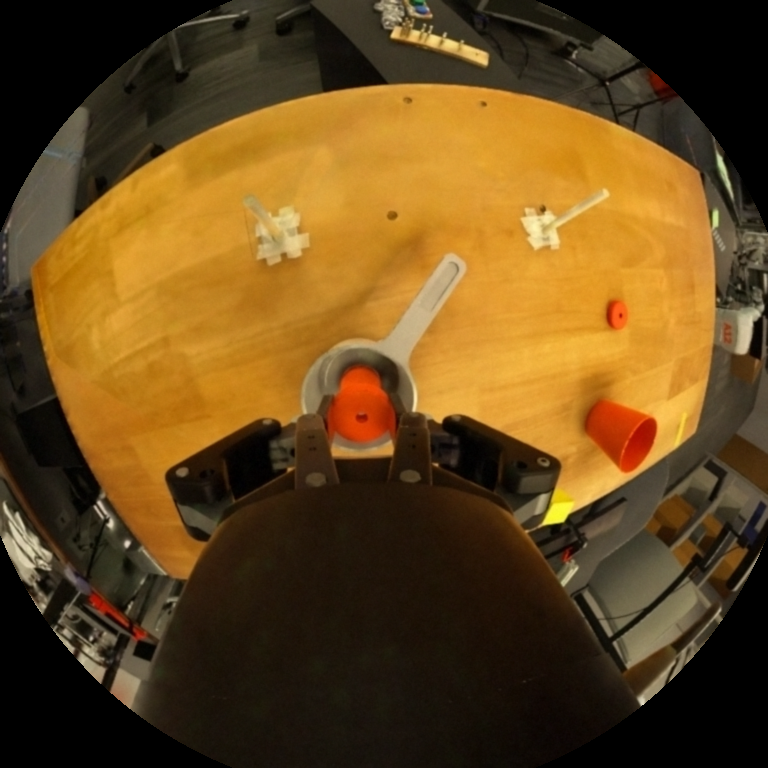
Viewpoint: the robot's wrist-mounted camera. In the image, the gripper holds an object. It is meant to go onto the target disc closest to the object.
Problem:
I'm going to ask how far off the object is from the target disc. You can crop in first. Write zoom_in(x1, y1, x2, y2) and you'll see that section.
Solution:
zoom_in(270, 320, 430, 480)
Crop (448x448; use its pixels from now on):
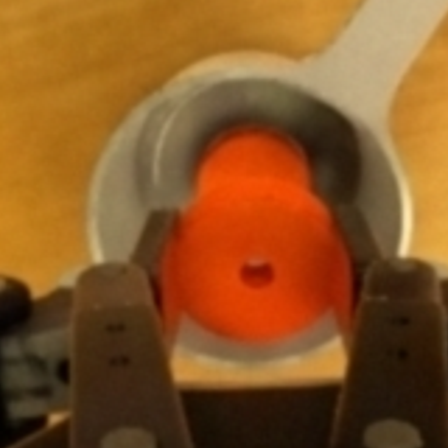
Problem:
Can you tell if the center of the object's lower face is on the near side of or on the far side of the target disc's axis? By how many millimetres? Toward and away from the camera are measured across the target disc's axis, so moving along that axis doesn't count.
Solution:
Near side, 12.2 mm
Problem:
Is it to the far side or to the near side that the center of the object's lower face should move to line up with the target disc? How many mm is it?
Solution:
Far side, 12.2 mm
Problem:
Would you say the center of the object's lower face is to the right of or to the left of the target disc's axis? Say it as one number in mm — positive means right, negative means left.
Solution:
-0.4
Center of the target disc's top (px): (253, 186)
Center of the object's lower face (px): (255, 250)
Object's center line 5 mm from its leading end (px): (256, 262)
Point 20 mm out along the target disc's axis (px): (255, 209)
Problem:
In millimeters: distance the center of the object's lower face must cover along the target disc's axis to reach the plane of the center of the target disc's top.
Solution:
Unclear at this size: probably 67 to 93 mm. A closer look would help.
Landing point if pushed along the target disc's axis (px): (250, 149)
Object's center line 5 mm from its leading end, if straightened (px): (256, 260)
